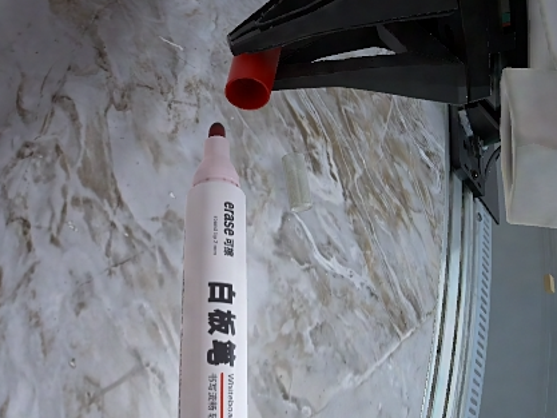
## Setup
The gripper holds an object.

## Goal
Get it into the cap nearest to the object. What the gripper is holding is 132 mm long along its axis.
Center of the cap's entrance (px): (247,93)
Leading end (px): (217,123)
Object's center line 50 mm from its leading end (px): (214,279)
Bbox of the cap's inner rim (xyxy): [227, 78, 266, 108]
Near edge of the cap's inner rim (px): (251,79)
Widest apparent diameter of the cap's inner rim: 40 px
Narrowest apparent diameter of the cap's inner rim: 29 px
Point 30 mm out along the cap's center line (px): (233,153)
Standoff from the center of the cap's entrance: 26.2 mm
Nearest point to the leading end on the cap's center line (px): (235,144)
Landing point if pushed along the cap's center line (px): (231,73)
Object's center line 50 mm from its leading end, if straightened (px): (179,268)
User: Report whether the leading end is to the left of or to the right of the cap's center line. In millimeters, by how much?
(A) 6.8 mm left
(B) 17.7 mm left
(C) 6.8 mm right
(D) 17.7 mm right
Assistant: A
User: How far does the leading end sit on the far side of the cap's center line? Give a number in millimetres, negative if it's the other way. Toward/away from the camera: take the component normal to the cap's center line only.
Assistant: -7.2
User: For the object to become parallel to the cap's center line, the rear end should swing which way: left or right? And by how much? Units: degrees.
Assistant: Left, 10°
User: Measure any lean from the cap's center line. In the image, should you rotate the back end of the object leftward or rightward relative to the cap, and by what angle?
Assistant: Leftward, 10°
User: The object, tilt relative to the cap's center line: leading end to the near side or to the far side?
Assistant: Near side
